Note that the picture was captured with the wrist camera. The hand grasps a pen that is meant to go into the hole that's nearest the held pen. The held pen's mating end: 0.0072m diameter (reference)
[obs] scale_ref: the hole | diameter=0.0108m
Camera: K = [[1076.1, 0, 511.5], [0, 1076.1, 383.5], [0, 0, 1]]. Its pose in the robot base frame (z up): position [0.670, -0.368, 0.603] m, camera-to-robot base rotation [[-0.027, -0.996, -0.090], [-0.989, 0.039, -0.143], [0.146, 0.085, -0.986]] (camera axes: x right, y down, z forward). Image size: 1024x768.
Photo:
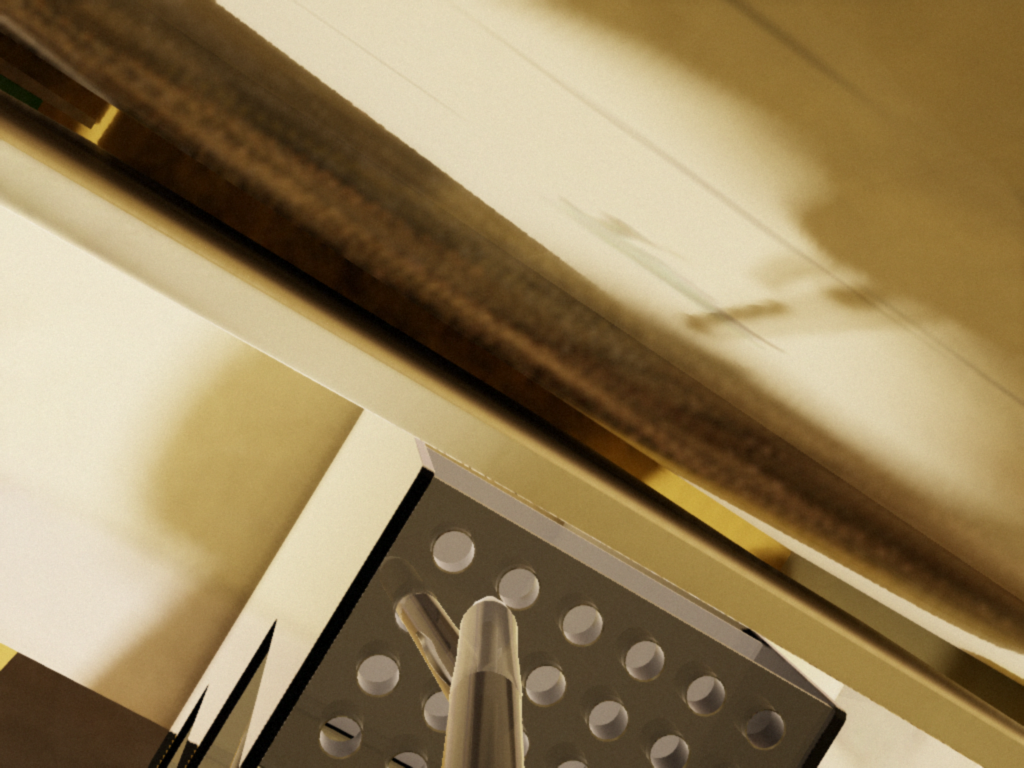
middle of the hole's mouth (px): [453, 551]
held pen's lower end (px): [489, 603]
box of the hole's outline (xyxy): [433, 531, 474, 571]
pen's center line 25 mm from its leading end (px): [488, 642]
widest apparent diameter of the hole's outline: 42 px
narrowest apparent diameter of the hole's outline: 40 px
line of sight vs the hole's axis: 14.7°
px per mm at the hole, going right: 3.8
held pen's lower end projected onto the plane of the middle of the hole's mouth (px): [455, 526]
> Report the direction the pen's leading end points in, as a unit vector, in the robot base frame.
[-0.02, -0.14, -0.99]
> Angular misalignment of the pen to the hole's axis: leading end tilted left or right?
right
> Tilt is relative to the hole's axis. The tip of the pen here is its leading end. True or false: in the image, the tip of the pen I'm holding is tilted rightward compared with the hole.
True
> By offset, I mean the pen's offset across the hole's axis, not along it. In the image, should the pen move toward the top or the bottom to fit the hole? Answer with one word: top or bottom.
bottom
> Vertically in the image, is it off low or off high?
High
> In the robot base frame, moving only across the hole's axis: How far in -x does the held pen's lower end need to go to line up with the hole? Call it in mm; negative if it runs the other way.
6.7
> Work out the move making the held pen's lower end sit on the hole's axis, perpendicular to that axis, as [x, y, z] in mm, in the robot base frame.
[-6.7, 0.7, 0.0]
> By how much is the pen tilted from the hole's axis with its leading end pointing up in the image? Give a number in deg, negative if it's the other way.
-0.9
